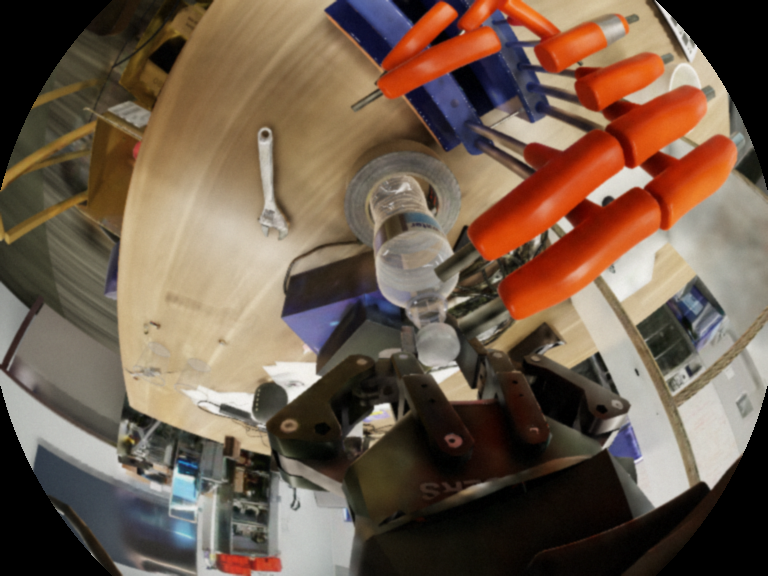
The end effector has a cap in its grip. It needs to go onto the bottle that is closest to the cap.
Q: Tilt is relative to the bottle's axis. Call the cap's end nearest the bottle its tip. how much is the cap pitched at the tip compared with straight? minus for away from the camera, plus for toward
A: -15.9°

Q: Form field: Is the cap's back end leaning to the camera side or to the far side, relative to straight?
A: The back end leans 15.9° to the camera side.

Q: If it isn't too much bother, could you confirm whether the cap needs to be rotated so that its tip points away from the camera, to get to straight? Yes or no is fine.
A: No

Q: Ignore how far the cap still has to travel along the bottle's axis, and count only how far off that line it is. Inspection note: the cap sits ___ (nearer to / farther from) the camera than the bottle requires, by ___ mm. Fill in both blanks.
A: Nearer to, 3 mm
